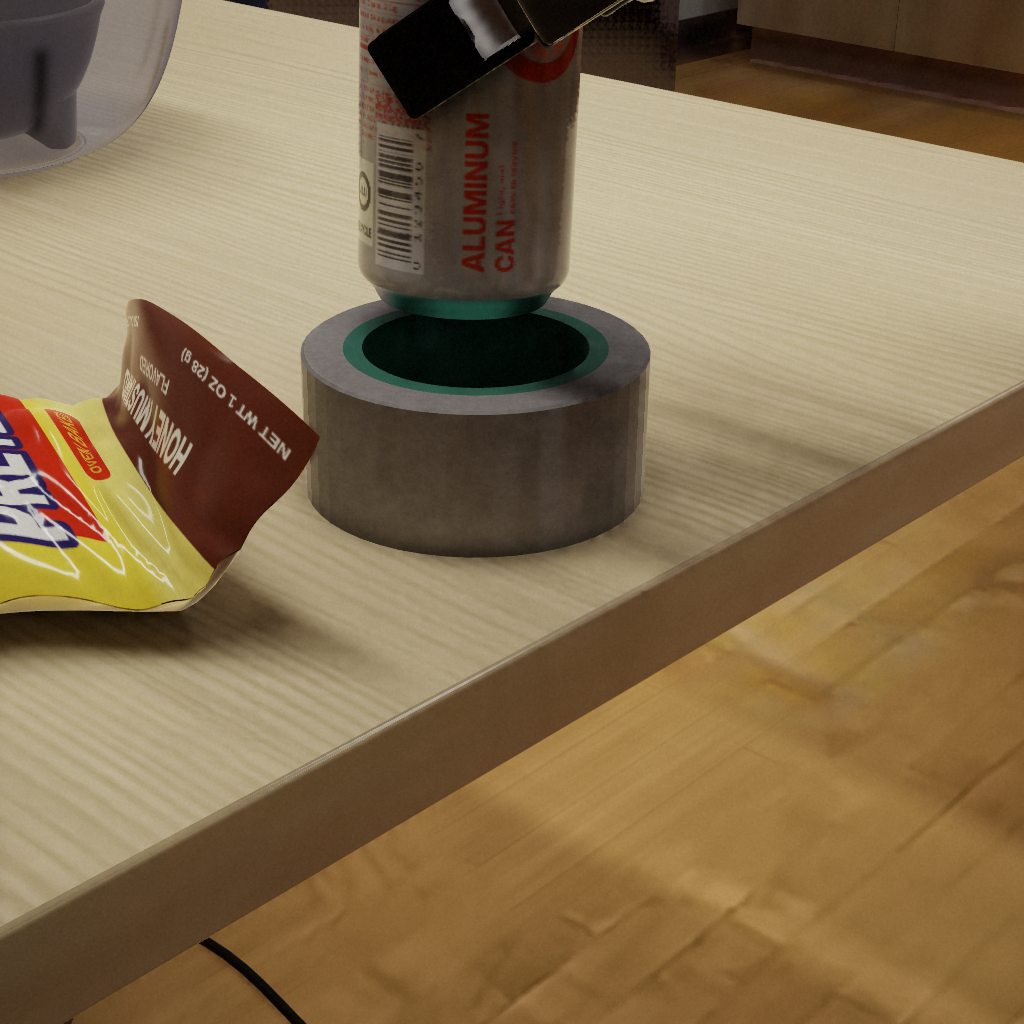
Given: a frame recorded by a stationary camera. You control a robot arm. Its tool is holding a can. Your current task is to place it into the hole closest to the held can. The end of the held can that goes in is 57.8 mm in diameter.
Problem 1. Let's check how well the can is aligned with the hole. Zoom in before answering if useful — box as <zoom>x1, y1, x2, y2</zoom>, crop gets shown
<zoom>190, 40, 700, 550</zoom>
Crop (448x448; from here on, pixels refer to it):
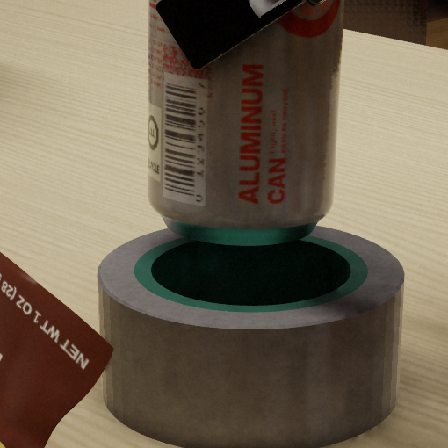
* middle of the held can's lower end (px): (239, 226)
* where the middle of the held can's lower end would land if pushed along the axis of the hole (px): (239, 249)
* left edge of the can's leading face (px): (163, 223)
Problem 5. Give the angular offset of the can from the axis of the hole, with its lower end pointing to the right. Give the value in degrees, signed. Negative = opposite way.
-2
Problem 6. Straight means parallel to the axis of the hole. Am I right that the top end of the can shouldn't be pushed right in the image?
Yes
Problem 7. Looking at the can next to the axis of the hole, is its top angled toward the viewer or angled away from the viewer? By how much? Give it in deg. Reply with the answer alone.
4 deg away
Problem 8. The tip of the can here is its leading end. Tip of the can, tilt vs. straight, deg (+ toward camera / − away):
4°
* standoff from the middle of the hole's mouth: 0.0078 m
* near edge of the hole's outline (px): (251, 305)
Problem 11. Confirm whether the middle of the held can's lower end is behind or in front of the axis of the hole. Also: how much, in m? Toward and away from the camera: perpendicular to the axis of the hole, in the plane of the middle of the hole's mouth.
0.0169 m behind
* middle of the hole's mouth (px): (251, 268)
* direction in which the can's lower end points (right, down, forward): [-0.04, 0.93, 0.38]
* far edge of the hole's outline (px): (250, 235)
